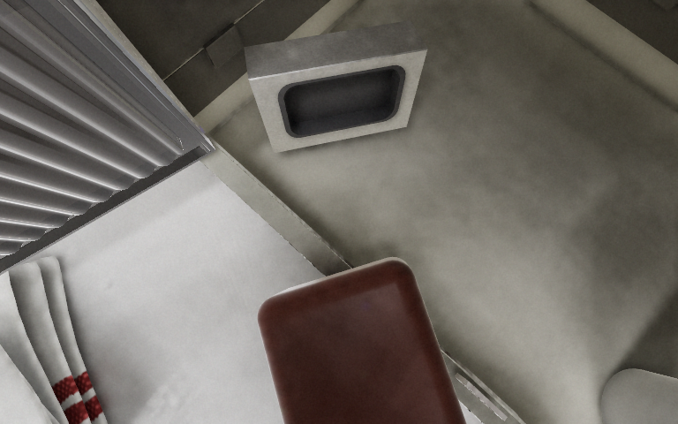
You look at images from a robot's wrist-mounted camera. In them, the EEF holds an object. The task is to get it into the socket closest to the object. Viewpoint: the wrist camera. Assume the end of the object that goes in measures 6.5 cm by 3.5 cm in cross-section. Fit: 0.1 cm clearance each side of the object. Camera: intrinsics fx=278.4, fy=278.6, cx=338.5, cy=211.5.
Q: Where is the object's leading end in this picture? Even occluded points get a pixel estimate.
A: [332, 275]

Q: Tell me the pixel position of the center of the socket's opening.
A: [343, 104]

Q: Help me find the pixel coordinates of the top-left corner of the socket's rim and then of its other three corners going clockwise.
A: [280, 88], [402, 66], [392, 118], [292, 137]

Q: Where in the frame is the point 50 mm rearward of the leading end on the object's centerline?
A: [369, 396]

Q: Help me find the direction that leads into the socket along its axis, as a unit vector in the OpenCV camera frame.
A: [-0.23, -0.86, 0.45]

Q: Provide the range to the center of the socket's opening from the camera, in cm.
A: 17.7 cm

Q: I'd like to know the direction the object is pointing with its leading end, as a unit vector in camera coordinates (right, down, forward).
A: [-0.30, -0.94, 0.15]

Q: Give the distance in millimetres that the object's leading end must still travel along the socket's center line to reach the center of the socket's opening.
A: 97.9 mm

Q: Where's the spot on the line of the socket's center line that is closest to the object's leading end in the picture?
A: [397, 259]

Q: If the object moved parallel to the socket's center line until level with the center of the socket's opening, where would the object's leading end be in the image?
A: [295, 115]

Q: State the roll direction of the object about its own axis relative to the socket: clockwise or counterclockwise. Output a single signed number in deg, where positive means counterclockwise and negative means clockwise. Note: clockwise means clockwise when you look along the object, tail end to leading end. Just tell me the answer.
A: 15

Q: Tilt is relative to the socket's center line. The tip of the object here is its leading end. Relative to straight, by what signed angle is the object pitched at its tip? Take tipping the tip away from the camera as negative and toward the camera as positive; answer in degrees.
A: +18°

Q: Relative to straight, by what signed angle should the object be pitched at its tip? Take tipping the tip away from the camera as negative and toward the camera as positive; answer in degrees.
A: -18°

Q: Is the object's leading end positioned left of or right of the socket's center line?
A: left

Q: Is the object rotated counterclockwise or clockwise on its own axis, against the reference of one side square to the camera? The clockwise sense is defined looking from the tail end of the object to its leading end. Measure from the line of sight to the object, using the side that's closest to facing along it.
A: counterclockwise

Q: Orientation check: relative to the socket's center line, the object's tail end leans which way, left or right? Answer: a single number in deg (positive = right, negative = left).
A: 2

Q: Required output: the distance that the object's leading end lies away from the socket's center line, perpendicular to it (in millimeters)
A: 28.9 mm
